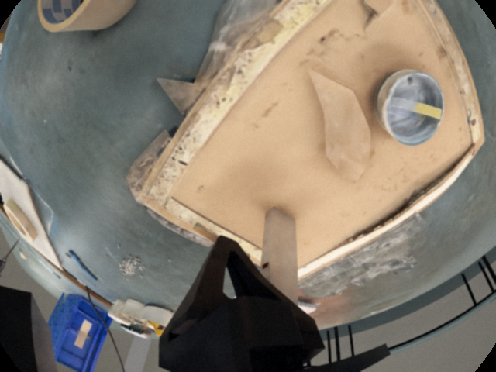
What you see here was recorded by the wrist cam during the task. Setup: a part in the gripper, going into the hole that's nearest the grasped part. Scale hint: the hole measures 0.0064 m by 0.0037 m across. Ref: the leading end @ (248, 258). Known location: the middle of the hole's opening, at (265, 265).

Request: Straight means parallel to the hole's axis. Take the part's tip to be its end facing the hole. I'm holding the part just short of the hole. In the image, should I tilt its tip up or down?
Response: Up
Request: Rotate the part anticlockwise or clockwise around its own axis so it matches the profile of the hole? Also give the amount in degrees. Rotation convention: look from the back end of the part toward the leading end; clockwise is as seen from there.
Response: Unclear from this view: somewhere between 22 degrees clockwise and 37 degrees anticlockwise. A closer look or another angle would help.
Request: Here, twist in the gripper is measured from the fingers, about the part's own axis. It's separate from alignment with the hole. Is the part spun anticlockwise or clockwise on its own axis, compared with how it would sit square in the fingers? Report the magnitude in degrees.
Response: Can't tell exactly from this view: probably between 19 degrees clockwise and 40 degrees anticlockwise. A closer look or another angle would help.
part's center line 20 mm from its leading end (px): (224, 244)
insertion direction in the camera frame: [0.82, 0.51, 0.27]
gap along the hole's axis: 1.59 cm
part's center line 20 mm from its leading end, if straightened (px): (223, 246)
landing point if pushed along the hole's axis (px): (265, 266)
